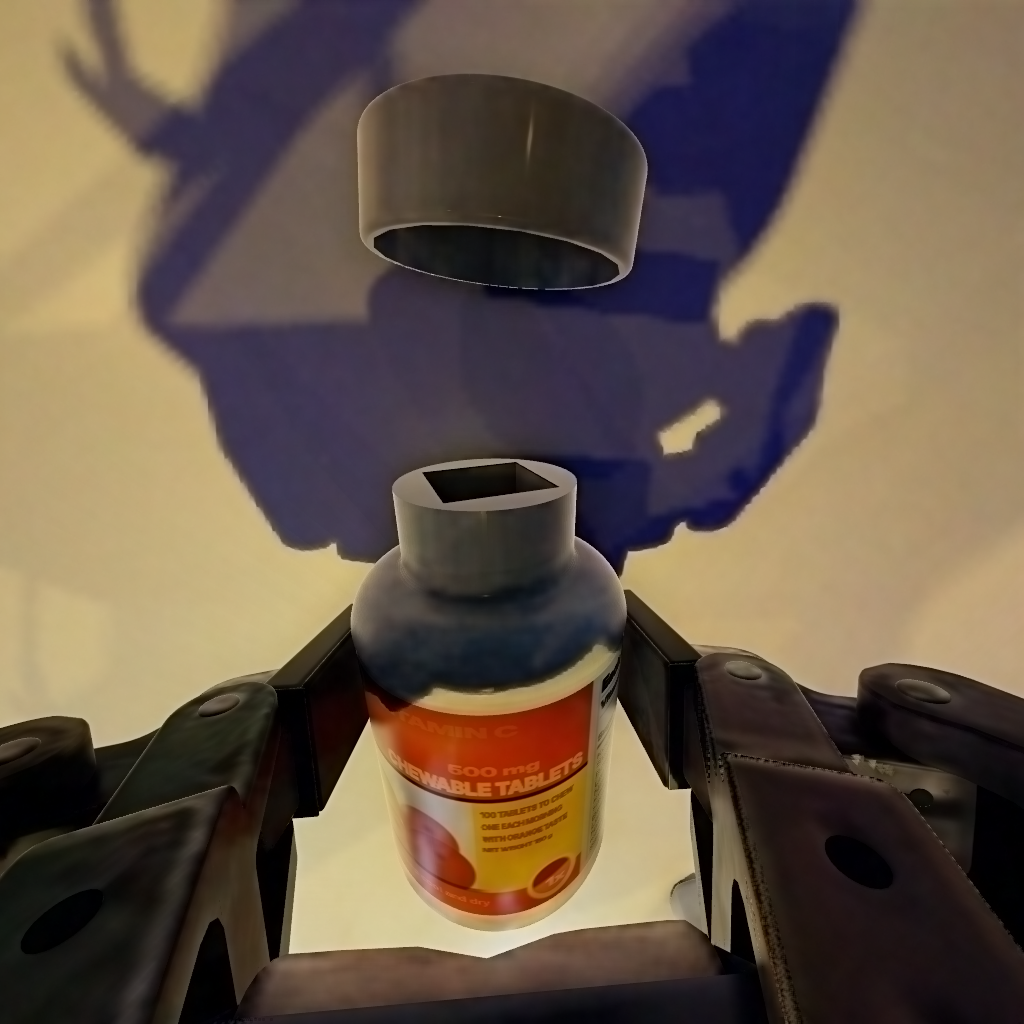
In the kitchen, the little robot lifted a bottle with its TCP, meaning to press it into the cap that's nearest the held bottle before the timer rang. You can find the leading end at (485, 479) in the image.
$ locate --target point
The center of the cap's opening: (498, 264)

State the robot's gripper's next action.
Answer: Tilt the bottle's back end 6 deg to the left, pivoting on its leading end. Shift the bottle 2 mm toward the viewer. Then slide it straight in.
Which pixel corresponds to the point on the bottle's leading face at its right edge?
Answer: (575, 476)
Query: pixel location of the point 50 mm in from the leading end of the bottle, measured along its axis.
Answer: (494, 681)
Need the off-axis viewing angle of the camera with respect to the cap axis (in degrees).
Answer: 79 deg
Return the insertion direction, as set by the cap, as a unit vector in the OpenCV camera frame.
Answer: [0.09, -0.93, -0.36]
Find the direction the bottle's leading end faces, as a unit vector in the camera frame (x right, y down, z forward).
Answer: [-0.02, -0.93, -0.36]
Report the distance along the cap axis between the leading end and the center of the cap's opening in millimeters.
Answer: 35 mm
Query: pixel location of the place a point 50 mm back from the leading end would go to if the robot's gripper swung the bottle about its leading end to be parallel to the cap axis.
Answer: (471, 678)
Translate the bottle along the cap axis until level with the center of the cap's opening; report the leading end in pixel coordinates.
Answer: (500, 268)
